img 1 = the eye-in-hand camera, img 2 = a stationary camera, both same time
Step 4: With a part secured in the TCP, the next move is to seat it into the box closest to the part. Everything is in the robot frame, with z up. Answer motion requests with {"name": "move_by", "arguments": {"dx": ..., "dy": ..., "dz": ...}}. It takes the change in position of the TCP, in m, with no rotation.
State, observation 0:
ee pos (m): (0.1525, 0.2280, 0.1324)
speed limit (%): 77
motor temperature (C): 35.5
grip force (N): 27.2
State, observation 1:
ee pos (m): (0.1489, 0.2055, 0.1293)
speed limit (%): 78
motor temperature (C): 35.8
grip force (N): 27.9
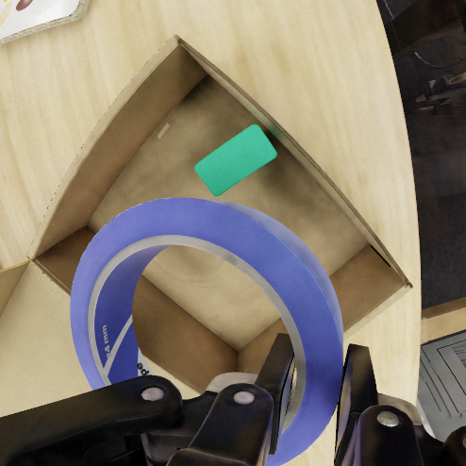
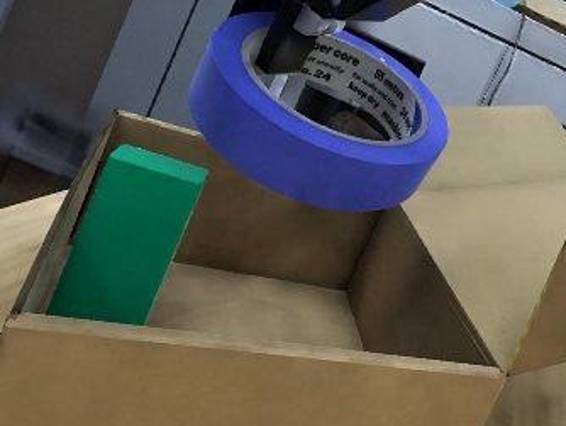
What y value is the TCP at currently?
0.2055
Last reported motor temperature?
35.8 C
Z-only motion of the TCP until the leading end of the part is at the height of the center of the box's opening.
{"name": "move_by", "arguments": {"dx": 0.0000, "dy": 0.0000, "dz": -0.0408}}
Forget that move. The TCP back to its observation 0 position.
{"name": "move_by", "arguments": {"dx": 0.0036, "dy": 0.0225, "dz": 0.0031}}
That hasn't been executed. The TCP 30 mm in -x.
{"name": "move_by", "arguments": {"dx": -0.0300, "dy": 0.0000, "dz": 0.0000}}
